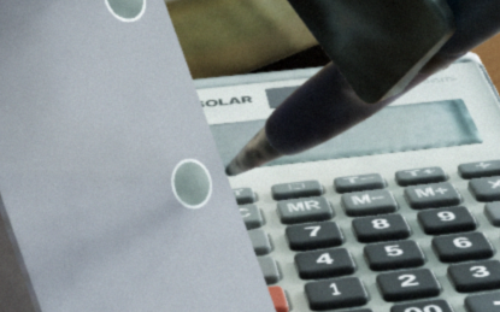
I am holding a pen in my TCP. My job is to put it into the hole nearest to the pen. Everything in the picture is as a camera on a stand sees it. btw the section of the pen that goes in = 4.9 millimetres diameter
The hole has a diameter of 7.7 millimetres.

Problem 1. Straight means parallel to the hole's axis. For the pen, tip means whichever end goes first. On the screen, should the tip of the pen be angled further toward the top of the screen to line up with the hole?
Yes
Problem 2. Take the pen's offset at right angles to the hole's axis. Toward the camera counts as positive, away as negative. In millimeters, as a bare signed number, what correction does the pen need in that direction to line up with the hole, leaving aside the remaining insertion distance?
6.4
